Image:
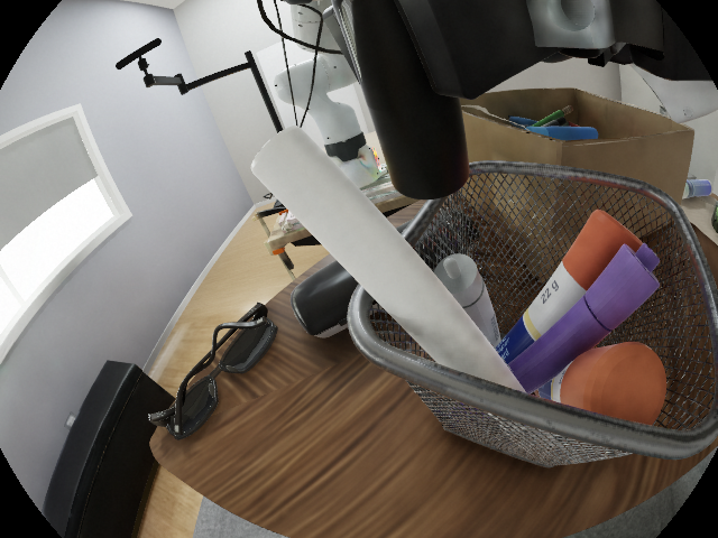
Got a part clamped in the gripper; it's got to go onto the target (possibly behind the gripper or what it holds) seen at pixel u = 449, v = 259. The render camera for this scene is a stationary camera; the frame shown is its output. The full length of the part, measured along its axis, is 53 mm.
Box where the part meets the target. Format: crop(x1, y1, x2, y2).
crop(250, 0, 580, 330)
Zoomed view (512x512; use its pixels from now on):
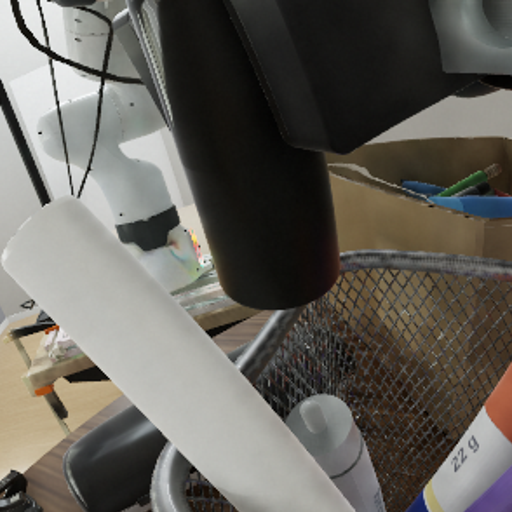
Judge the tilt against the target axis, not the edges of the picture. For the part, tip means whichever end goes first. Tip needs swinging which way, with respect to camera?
Toward the camera.
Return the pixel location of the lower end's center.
(279, 268)
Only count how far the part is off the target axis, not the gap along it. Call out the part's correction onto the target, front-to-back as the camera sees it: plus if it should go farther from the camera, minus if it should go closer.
+1 mm
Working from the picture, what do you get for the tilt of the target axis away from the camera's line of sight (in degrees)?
49.5°
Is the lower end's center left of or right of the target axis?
left
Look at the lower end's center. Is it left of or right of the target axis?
left
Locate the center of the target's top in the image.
(310, 403)
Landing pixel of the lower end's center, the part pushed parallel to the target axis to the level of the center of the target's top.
(300, 409)
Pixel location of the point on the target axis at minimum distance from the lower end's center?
(291, 263)
